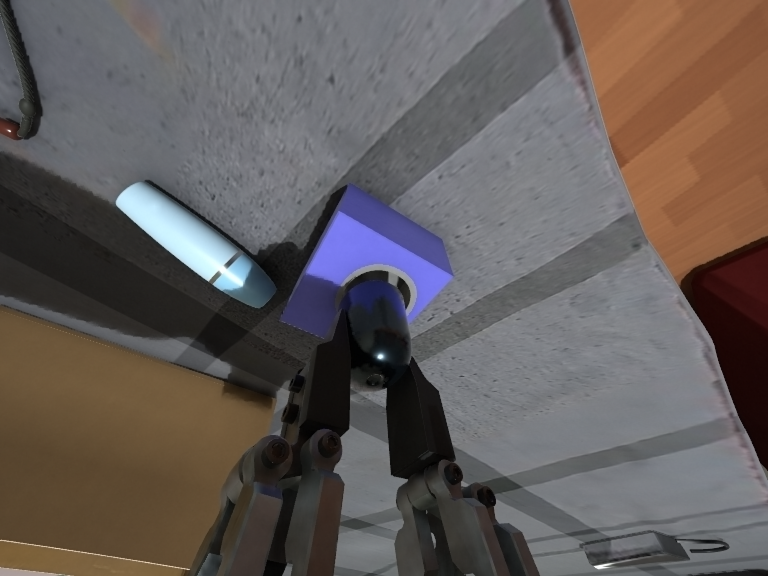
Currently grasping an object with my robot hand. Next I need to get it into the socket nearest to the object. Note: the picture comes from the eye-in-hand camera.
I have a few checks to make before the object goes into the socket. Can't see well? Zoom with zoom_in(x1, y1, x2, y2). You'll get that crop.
zoom_in(280, 230, 470, 420)
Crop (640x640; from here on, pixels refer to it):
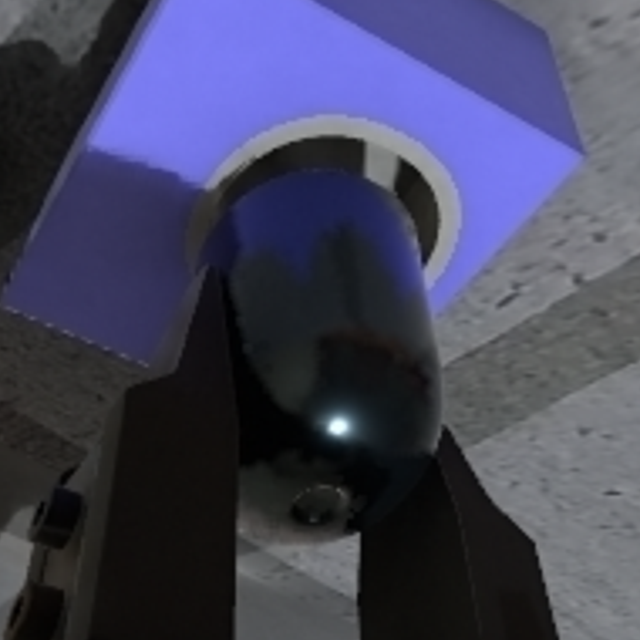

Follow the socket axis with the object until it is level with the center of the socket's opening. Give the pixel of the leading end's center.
(307,233)

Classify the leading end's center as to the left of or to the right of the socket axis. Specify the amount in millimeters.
left, 2 mm

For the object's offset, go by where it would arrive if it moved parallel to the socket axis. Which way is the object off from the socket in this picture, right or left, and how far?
Left, 2 mm

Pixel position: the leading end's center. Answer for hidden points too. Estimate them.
(304,265)

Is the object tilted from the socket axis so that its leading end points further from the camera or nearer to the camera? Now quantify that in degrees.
nearer, 1 deg

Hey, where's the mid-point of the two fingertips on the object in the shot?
(295,317)

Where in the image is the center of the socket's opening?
(320,240)

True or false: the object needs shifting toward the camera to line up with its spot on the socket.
False

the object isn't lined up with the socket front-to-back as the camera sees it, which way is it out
forward, toward the camera

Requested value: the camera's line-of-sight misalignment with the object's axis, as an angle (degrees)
42 deg

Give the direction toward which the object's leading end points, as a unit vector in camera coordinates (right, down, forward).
[-0.08, -0.61, 0.79]

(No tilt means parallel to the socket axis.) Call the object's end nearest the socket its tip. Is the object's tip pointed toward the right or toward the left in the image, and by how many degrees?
Toward the left, 6°

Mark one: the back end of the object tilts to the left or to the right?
right

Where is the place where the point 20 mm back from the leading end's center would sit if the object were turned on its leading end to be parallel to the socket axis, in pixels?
(295,364)
